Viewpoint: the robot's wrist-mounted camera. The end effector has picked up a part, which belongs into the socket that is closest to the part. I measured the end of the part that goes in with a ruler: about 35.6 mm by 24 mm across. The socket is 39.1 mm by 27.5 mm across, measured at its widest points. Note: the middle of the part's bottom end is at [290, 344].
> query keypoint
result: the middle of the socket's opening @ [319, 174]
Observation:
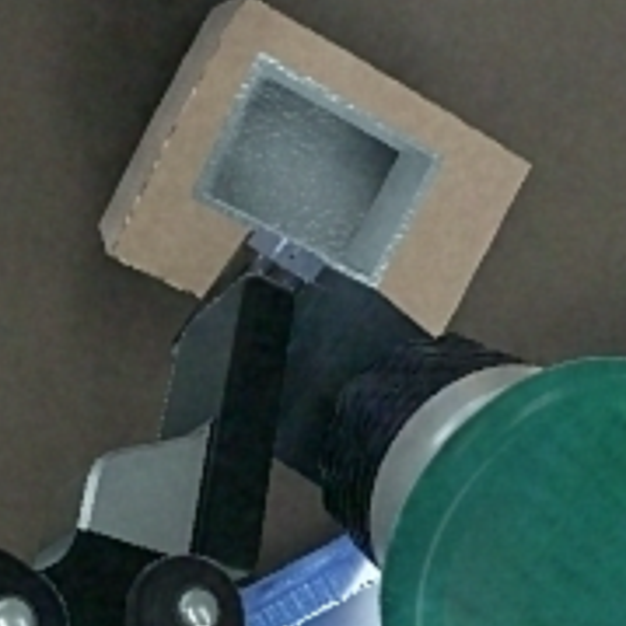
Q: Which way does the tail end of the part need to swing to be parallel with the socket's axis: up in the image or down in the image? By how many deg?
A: 1° up

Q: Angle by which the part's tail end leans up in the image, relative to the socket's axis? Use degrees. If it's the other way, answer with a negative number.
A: -1
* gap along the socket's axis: 31.7 mm
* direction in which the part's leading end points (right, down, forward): [-0.43, -0.25, 0.87]
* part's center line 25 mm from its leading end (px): [350, 393]
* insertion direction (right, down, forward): [-0.34, -0.24, 0.91]

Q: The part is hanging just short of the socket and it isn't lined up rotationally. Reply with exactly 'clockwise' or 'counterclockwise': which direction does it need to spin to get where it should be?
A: counterclockwise

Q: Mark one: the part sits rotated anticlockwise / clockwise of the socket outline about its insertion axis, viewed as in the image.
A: clockwise
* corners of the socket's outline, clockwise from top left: [266, 63], [433, 159], [369, 280], [197, 193]

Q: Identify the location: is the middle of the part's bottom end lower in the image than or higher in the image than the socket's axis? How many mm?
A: 23.6 mm lower

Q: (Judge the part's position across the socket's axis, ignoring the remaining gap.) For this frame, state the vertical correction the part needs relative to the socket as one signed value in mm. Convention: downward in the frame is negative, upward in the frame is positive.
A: +23.6 mm

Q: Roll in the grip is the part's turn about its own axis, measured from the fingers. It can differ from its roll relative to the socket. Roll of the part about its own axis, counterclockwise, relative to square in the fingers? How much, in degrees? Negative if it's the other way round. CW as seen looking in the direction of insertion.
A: -12
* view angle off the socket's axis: 17°
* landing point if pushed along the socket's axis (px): [250, 300]
